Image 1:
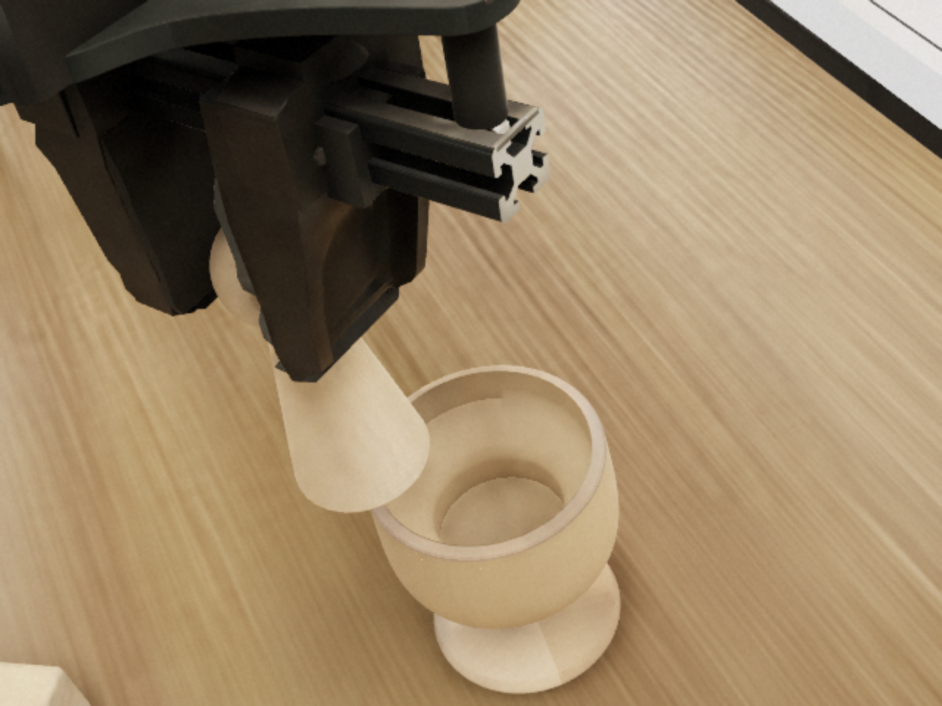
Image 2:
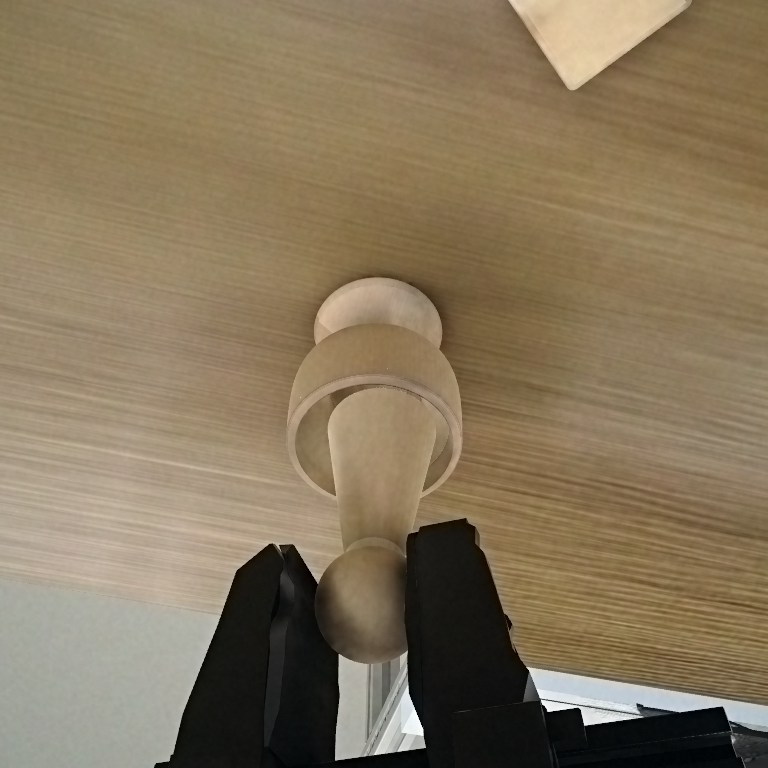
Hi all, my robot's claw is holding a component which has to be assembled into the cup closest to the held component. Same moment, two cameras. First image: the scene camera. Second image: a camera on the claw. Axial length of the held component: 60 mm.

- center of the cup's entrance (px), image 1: [482, 455]
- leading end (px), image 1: [361, 454]
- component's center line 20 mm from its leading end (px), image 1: [331, 385]
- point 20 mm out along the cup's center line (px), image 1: [462, 388]
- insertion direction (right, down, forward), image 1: [0.19, 0.67, 0.72]
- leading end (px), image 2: [381, 431]
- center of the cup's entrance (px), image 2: [374, 446]
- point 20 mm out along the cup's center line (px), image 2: [372, 499]
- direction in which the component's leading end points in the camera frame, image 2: [0.03, -0.56, 0.82]
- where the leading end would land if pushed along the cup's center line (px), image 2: [382, 380]
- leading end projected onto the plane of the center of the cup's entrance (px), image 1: [387, 519]
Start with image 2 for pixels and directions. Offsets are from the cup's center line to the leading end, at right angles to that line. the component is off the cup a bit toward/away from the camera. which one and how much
toward, 22.1 mm
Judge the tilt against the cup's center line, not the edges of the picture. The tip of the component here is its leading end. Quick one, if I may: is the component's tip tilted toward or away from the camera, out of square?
Away
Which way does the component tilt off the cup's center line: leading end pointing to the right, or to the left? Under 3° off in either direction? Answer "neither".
neither
